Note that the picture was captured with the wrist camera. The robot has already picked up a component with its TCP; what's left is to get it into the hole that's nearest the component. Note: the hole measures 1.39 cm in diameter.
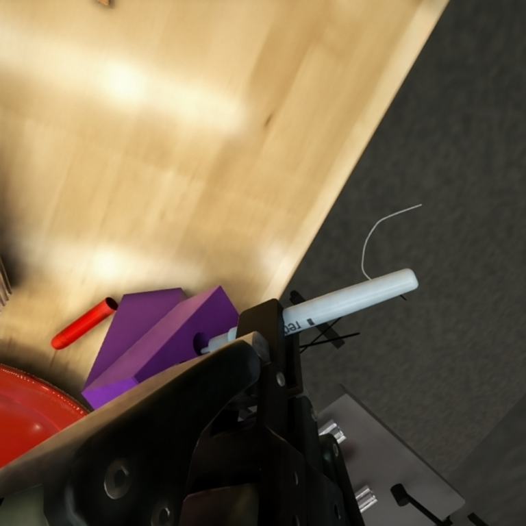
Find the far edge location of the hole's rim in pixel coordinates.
(211, 342)
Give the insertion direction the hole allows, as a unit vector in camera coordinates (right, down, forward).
[-0.81, 0.36, 0.46]
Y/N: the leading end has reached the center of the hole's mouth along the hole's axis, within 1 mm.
yes
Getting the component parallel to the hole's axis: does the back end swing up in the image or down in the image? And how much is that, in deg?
down, 1°
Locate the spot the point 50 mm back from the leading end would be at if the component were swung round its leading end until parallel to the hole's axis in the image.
(280, 326)
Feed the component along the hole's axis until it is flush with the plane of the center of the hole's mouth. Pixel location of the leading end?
(201, 351)
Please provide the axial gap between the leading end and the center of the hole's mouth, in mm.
0.2 mm
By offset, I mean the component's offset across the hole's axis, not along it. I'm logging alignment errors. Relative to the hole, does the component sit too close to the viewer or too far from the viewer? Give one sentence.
It sits too close to the viewer.
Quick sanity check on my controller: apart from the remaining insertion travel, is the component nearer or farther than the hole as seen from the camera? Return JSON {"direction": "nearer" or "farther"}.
{"direction": "nearer"}
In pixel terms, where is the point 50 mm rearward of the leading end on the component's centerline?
(282, 323)
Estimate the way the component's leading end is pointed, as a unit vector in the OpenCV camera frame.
[-0.83, 0.38, 0.40]
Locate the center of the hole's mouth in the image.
(202, 344)
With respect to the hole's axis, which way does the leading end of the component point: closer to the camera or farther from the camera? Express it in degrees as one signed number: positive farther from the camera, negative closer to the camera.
-4
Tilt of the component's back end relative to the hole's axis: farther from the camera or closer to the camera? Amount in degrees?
farther, 4°
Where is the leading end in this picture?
(201, 351)
